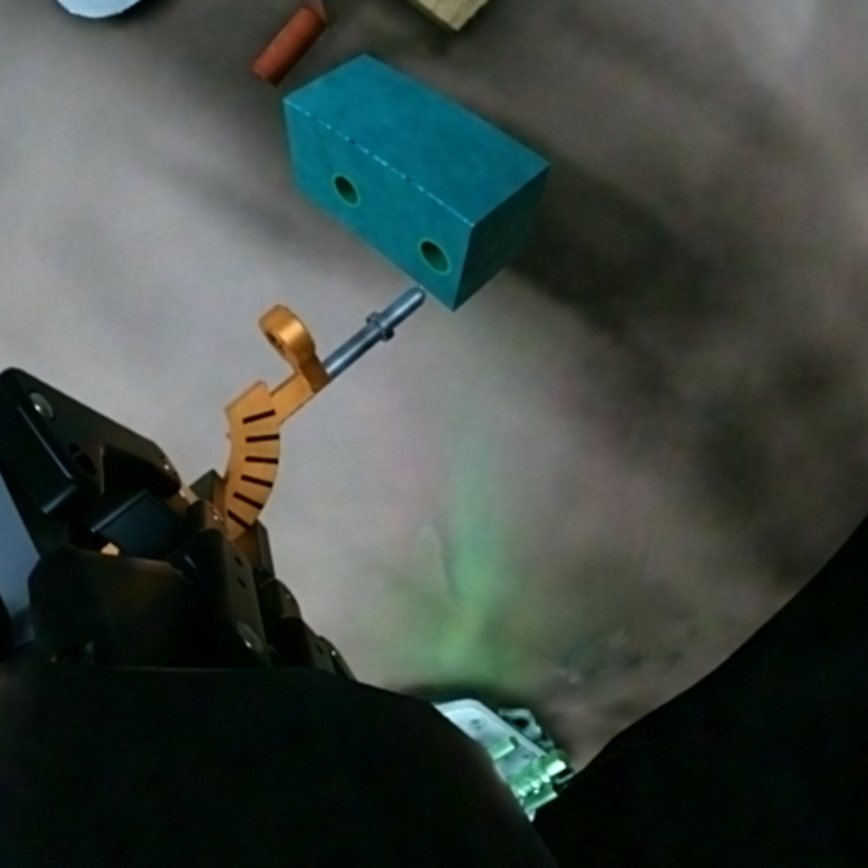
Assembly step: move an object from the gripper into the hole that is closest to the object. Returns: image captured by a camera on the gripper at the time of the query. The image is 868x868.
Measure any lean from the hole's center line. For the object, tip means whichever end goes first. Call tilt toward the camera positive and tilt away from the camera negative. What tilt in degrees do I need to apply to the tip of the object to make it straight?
-3°

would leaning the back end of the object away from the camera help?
no

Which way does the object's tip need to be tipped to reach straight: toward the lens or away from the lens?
Away from the lens, by 3°.

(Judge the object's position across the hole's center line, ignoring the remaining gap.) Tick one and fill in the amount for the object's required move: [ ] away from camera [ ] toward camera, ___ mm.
Away from camera, 2.6 mm

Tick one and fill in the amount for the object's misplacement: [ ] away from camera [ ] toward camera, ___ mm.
Toward camera, 2.6 mm

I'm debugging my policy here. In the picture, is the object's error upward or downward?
Downward

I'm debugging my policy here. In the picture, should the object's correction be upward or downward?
Upward
